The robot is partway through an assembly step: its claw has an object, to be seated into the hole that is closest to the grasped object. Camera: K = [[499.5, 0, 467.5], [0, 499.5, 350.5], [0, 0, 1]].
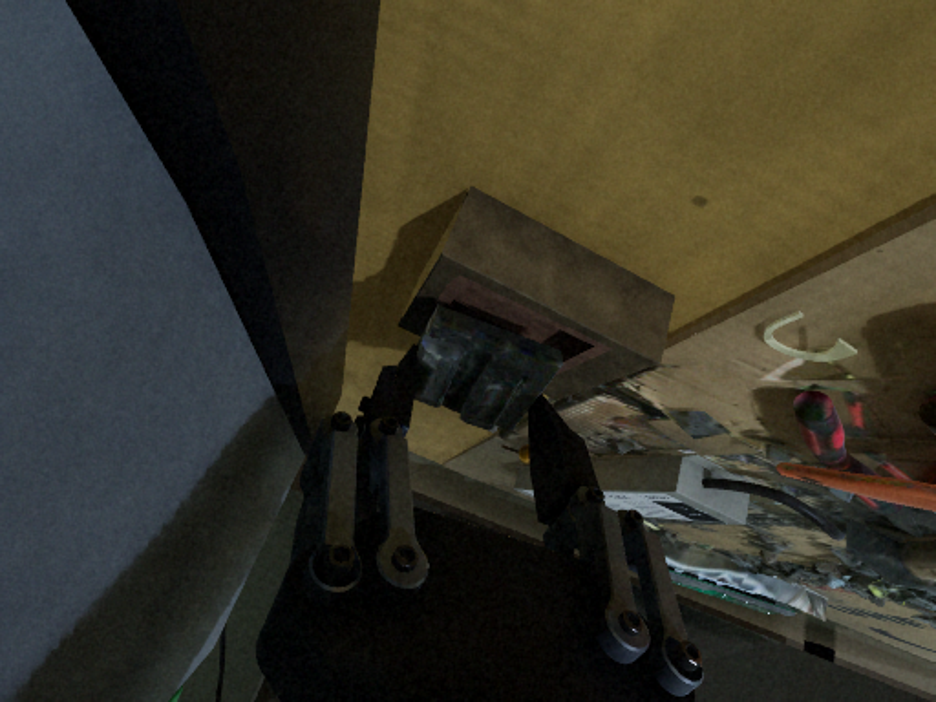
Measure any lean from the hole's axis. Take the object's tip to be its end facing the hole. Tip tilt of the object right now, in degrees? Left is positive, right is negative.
+11°
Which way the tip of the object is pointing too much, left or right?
It points too much to the left.
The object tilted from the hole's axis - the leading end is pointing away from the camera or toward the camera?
Away
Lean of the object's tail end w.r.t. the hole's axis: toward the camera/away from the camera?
Toward
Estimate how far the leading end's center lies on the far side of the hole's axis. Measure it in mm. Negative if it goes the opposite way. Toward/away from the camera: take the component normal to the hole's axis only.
7.6
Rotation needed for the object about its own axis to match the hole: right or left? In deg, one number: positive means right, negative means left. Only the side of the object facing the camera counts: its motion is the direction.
1
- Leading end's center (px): (477, 362)
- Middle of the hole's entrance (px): (509, 333)
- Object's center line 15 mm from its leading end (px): (476, 387)
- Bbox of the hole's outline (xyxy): [439, 287, 590, 371]
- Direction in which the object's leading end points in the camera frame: [0.05, -0.63, 0.78]
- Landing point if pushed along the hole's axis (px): (488, 333)
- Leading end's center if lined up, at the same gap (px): (499, 363)
